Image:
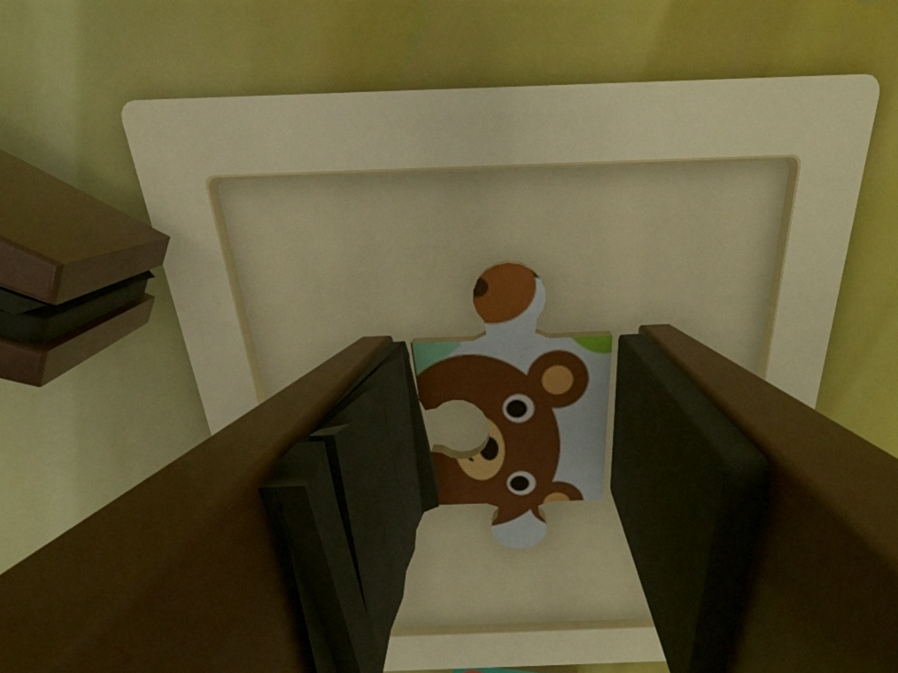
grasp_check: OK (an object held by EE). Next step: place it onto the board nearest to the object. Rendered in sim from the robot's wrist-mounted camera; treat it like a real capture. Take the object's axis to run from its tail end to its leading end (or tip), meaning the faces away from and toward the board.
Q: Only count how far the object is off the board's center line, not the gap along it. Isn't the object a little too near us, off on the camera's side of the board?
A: Yes

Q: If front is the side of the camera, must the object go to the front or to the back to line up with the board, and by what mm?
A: To the back, 6 mm.

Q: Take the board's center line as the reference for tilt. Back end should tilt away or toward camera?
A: toward

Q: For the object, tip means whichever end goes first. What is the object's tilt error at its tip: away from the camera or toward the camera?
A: The tip is off by 7° toward the camera.

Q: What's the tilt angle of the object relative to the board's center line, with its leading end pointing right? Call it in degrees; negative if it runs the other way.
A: +1

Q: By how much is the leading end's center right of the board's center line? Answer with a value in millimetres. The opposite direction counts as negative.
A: 0

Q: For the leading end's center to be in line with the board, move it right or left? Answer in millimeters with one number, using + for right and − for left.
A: 0
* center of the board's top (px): (513, 437)
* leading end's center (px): (514, 421)
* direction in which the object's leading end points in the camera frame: [0.00, -0.46, 0.89]
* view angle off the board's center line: 22°
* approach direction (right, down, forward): [-0.02, -0.35, 0.94]
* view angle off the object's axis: 27°

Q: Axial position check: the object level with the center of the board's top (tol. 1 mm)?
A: no
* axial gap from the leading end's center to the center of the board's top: 9 mm
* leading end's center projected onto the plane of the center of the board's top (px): (514, 404)
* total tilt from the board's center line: 7°
